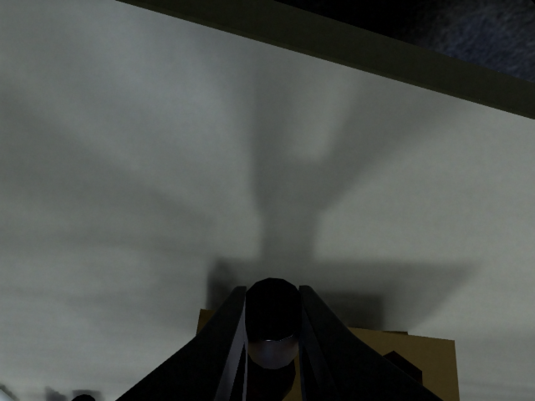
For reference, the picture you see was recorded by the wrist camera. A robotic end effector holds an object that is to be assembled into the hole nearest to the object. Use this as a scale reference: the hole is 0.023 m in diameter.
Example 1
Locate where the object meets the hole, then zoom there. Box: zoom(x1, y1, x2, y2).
zoom(170, 211, 360, 401)
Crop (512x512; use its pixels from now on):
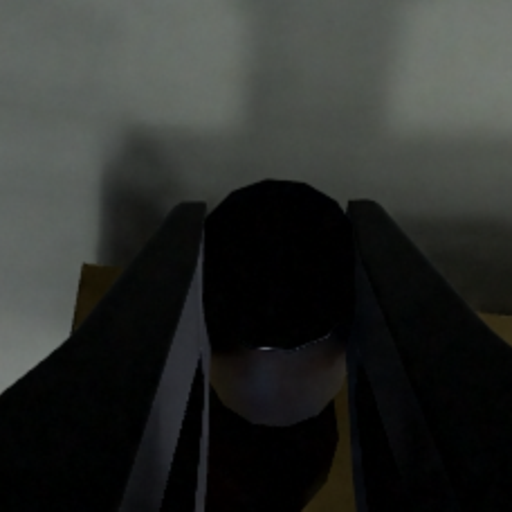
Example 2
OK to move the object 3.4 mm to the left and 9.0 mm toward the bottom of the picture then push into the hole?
No. Swing the object's rear end 6.2 degrees to the right and 2.2 degrees toward the bottom of the picture, pivoting on its leading end. Then make that move, and push it straight in.
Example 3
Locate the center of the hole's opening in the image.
(246, 427)
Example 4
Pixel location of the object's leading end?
(276, 348)
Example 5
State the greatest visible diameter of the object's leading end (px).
155
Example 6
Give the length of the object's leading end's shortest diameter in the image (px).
145
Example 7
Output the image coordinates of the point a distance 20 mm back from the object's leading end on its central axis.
(276, 315)
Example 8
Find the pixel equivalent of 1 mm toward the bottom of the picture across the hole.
8.8
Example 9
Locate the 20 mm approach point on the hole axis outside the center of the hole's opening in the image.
(263, 412)
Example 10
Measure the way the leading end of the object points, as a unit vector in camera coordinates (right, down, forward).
[0.01, 0.47, 0.88]
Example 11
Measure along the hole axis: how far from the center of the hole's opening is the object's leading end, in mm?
Can't tell exactly when looking along the axis: about 0 to 16 mm. A side view would settle it.
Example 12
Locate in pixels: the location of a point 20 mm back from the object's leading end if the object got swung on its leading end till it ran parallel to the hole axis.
(296, 322)
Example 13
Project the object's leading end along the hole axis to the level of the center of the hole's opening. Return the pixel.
(274, 351)
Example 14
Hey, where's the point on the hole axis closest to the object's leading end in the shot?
(248, 426)
